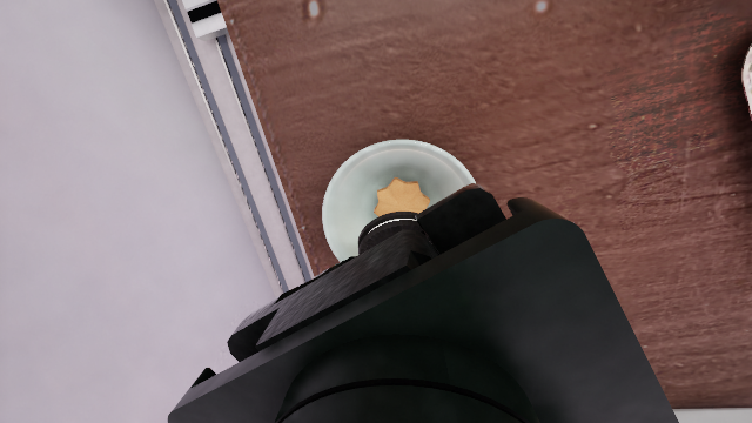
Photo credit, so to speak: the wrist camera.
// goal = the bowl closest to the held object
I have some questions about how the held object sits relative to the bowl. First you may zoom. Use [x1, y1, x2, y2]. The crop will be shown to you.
[290, 80, 560, 350]
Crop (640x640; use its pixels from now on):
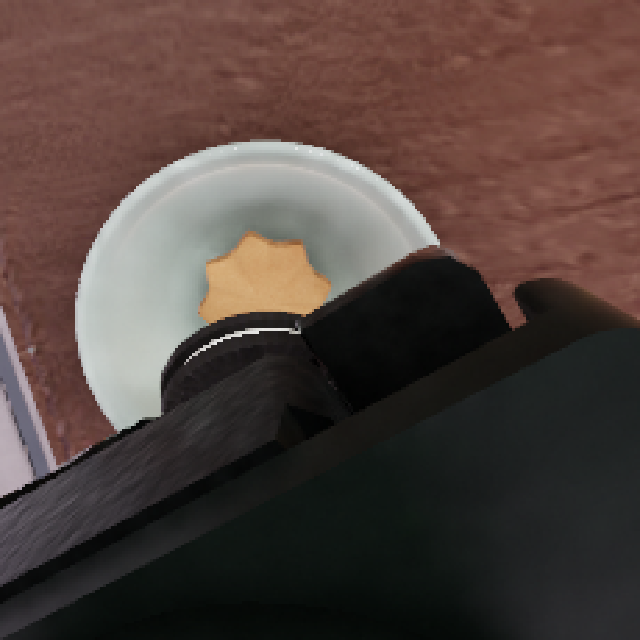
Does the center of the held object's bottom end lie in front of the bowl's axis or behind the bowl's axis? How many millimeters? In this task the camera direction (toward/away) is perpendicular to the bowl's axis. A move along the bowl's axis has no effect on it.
behind, 0.7 mm
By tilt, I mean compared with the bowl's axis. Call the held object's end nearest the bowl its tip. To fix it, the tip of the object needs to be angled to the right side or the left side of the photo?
It needs to be angled to the right side.
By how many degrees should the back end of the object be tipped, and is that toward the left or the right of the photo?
12°, toward the left.
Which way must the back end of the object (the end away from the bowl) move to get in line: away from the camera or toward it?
Toward it
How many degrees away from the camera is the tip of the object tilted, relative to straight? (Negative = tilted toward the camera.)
-23°
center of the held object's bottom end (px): [254, 378]
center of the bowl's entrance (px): [260, 338]
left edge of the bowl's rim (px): [84, 325]
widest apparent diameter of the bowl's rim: 364 px
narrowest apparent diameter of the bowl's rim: 337 px
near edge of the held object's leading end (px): [268, 307]
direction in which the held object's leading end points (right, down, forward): [-0.10, -0.67, 0.74]
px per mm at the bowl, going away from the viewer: 3.4
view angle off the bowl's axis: 21 degrees
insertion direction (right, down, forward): [0.11, -0.32, 0.94]
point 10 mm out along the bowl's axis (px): [259, 352]
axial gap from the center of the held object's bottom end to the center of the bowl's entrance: 25.0 mm
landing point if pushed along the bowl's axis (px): [257, 340]
